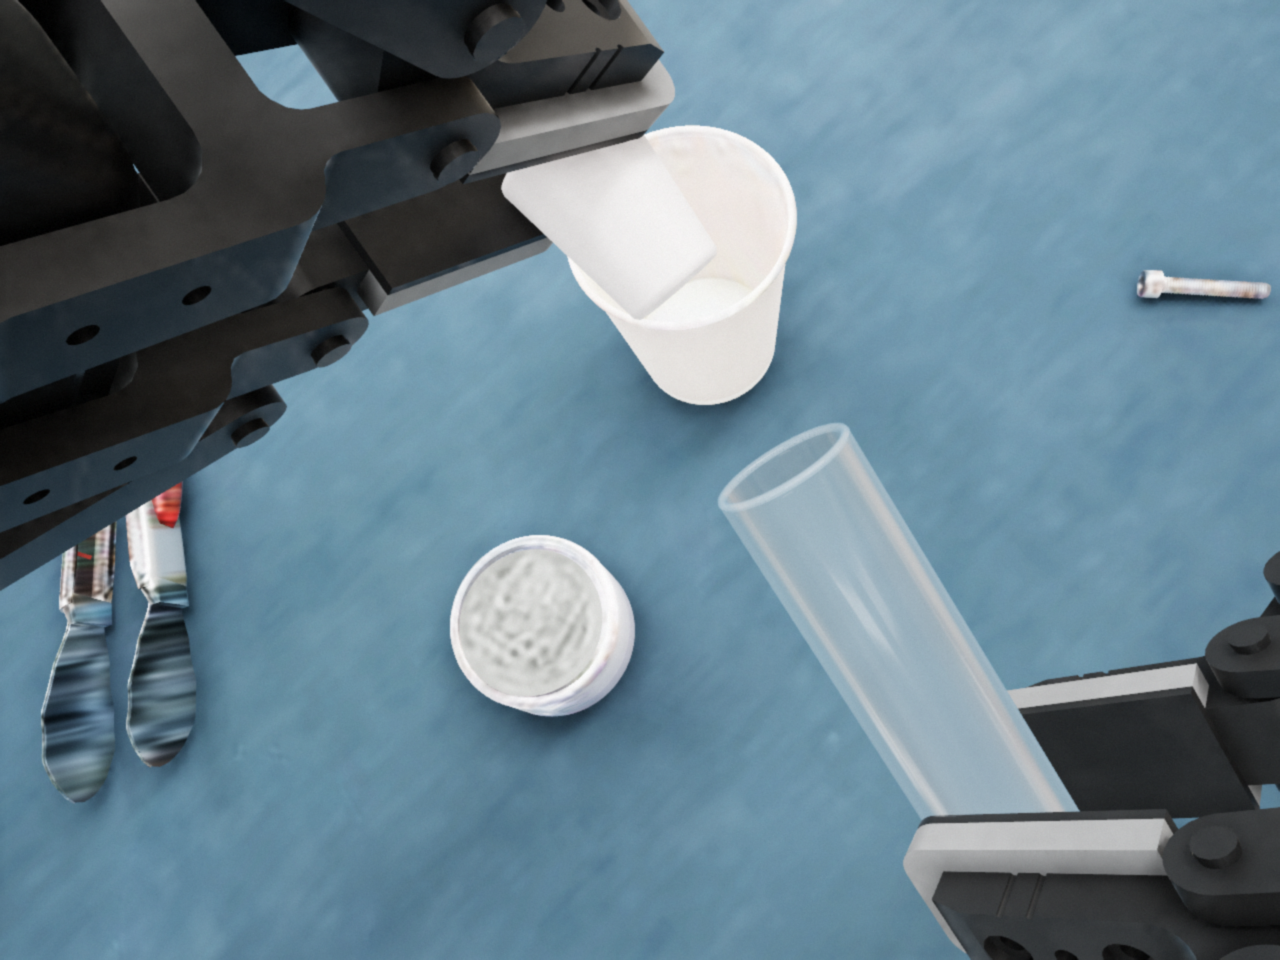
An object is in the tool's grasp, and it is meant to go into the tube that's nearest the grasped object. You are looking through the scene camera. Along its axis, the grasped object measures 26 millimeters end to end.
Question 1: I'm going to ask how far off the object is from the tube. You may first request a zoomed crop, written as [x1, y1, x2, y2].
[380, 0, 910, 530]
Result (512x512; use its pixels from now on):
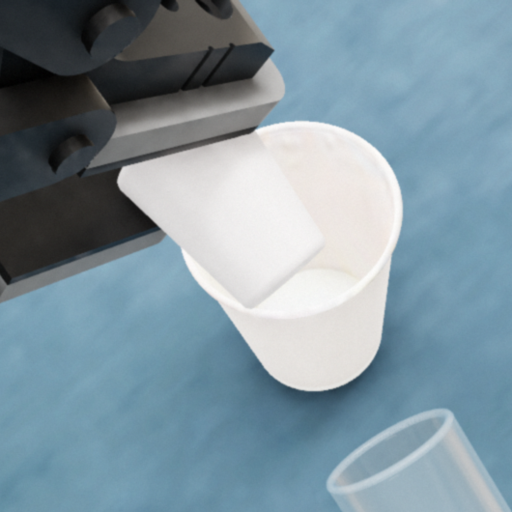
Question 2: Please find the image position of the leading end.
[288, 277]
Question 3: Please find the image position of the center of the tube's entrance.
[386, 447]
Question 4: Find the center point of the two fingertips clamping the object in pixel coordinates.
[155, 120]
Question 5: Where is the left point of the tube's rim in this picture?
[331, 481]
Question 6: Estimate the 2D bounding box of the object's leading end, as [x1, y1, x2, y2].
[247, 242, 328, 312]
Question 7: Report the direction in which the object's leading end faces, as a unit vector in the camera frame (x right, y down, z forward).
[0.65, 0.76, 0.07]
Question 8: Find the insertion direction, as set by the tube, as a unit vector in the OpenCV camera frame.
[0.54, 0.82, 0.19]
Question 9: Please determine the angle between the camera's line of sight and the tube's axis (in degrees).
75.6°
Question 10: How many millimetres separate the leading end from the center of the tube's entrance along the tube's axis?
28 mm
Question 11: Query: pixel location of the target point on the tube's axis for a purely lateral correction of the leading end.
[283, 282]
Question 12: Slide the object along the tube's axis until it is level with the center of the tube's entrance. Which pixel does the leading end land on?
[386, 436]
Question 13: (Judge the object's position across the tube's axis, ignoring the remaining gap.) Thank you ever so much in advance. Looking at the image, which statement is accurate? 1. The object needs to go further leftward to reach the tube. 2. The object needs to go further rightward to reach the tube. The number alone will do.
1
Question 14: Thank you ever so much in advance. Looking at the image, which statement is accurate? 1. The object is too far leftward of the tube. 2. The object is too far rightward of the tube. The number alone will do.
2
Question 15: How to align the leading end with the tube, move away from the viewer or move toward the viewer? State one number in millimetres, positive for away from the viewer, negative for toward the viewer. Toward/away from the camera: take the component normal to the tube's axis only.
-6
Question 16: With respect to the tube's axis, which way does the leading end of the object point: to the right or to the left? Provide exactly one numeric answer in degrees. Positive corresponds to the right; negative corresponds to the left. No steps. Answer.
7.7
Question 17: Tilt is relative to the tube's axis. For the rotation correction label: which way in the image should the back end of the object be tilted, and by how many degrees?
Right, 7.7°
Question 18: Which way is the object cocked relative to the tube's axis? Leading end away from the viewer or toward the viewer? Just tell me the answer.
toward
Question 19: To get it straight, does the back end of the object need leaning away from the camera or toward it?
Toward the camera
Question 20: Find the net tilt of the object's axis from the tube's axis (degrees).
9.6°
